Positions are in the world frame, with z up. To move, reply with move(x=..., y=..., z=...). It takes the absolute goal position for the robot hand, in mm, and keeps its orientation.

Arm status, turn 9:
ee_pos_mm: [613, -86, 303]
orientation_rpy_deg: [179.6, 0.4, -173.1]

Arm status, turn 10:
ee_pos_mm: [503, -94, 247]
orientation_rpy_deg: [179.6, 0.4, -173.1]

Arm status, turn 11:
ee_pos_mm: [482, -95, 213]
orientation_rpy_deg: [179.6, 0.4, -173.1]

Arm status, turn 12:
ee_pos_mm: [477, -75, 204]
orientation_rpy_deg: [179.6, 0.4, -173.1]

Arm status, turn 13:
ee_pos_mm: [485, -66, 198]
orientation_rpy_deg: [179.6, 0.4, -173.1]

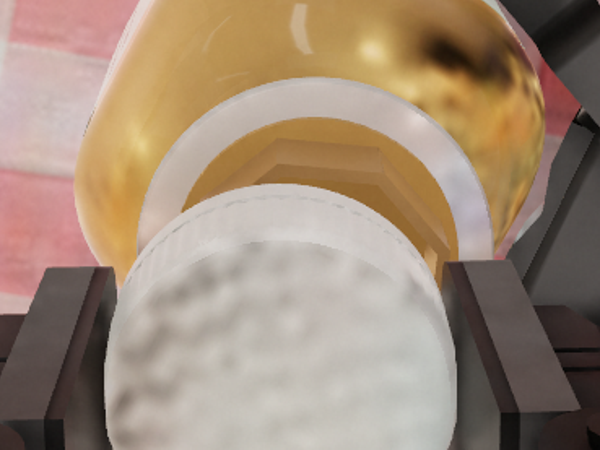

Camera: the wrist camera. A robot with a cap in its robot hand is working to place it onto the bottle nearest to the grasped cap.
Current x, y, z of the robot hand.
[485, -66, 198]

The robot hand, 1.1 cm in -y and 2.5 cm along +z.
move(x=485, y=-77, z=223)

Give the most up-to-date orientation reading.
[179.6, 0.4, -173.1]

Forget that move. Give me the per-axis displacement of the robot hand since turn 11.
[3, 29, -15]
